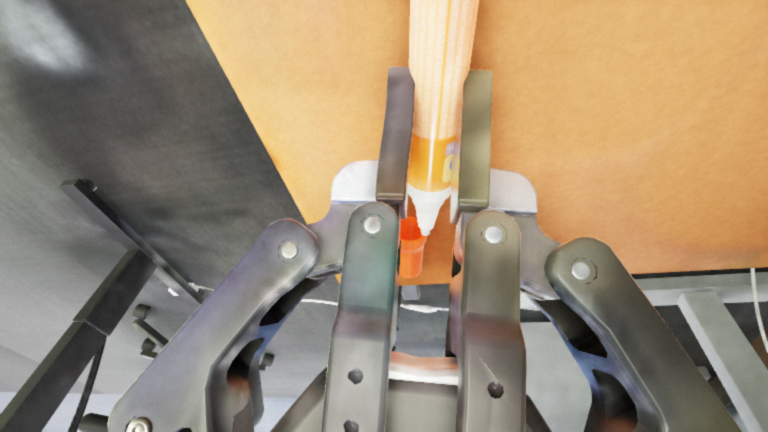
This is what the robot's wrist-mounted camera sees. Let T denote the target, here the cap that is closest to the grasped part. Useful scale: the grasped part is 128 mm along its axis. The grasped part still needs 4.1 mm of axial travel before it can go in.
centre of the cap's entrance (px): (410,228)
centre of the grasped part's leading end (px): (425,233)
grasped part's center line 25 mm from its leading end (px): (429,185)
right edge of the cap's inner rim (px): (425,229)
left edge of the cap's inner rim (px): (394,228)
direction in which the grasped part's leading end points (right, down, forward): [0.03, 0.70, 0.71]
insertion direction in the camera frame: [0.04, 0.71, 0.70]
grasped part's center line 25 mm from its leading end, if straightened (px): (428,184)
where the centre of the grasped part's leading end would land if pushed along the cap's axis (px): (424,240)
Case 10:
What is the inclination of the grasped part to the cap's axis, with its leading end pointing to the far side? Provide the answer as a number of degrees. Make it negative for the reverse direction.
0.6
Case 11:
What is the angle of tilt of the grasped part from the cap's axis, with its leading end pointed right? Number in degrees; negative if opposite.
-0.6
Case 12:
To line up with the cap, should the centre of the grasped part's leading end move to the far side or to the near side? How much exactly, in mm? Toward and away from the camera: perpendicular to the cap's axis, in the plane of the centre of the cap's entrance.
far side, 6.1 mm
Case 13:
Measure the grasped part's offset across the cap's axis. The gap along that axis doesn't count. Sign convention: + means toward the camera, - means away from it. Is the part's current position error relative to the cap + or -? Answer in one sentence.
The error is +.
